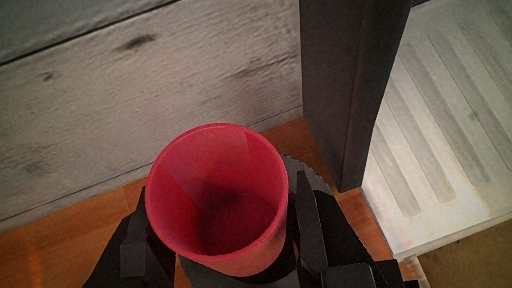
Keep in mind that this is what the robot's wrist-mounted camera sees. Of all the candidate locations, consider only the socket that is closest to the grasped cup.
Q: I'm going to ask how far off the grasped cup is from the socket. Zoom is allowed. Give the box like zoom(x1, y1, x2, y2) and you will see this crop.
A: zoom(120, 58, 350, 288)
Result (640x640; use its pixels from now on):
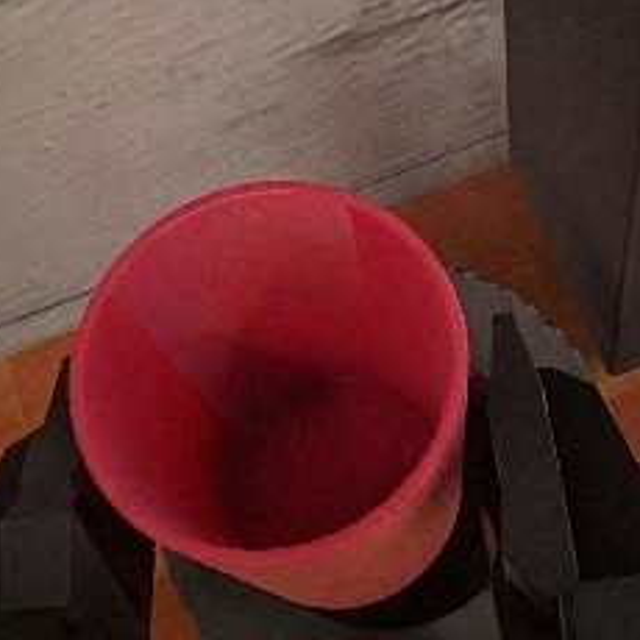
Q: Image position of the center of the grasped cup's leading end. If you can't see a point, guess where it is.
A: (340, 484)
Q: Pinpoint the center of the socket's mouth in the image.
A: (385, 479)
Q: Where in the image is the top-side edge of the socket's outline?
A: (384, 339)
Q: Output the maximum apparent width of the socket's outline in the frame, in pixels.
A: 292 px
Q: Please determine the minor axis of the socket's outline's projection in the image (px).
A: 285 px
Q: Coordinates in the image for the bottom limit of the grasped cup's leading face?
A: (337, 610)
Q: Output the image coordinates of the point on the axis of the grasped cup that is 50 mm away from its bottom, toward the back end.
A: (273, 375)
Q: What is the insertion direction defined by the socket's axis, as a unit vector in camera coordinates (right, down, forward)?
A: [0.10, 0.35, 0.93]
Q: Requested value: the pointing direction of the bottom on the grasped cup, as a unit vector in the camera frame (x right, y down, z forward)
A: [0.11, 0.40, 0.91]
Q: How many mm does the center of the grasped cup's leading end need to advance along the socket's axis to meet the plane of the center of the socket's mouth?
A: Can't tell exactly from nearly end-on: probably 1 to 21 mm. A look from the side would settle it.
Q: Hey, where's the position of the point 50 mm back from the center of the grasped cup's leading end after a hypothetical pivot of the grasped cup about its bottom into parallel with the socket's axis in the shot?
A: (276, 399)
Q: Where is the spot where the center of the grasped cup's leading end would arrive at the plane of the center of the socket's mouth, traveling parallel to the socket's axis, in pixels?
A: (344, 490)
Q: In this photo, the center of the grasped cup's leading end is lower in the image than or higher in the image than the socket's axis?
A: Lower
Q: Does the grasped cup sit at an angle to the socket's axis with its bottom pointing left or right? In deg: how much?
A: Right, 1°
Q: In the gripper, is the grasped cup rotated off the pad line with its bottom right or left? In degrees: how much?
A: 0°
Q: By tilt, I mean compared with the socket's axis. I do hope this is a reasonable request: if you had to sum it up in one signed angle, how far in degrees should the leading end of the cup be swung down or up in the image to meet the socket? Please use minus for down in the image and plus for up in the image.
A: +3°
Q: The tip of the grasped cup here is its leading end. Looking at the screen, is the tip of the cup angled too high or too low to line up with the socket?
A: Too low
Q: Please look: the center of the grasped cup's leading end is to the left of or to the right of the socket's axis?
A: Left
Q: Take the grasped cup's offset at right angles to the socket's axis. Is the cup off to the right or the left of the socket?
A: It's off to the left.
